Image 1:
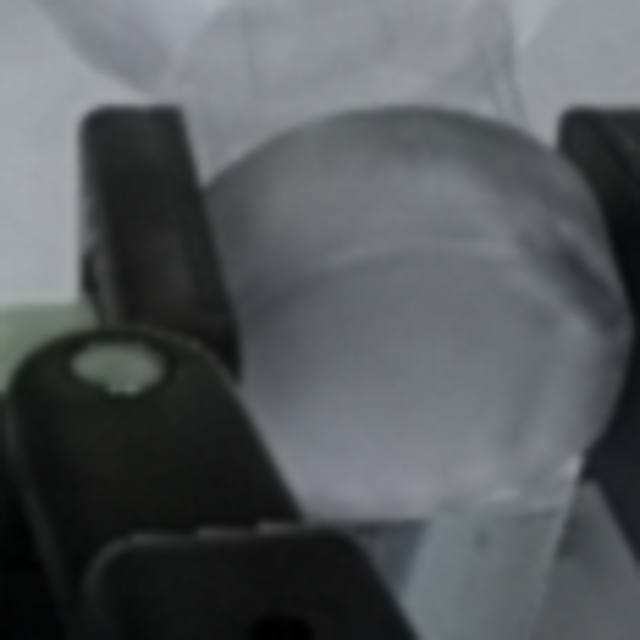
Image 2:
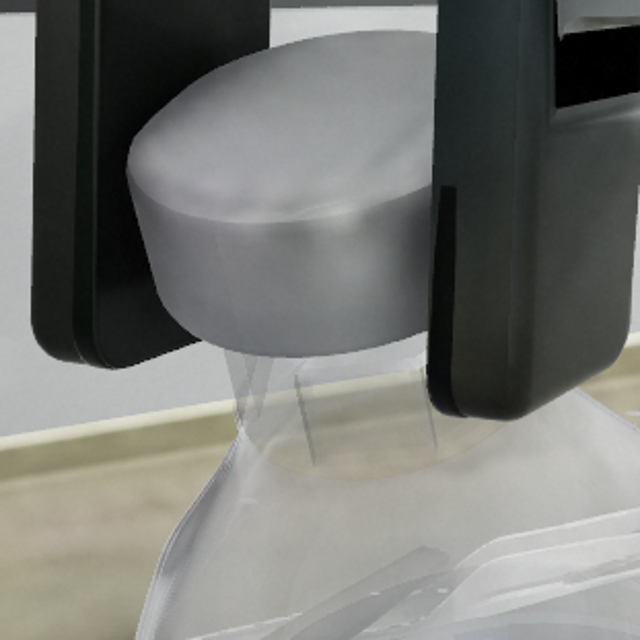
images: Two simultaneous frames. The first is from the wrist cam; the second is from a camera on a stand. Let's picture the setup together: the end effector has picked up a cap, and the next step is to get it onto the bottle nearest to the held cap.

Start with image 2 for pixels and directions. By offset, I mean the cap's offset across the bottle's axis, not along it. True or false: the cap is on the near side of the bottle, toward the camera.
True
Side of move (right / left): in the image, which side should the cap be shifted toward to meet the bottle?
Right
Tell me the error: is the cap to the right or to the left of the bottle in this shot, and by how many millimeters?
To the left, 1 millimeter
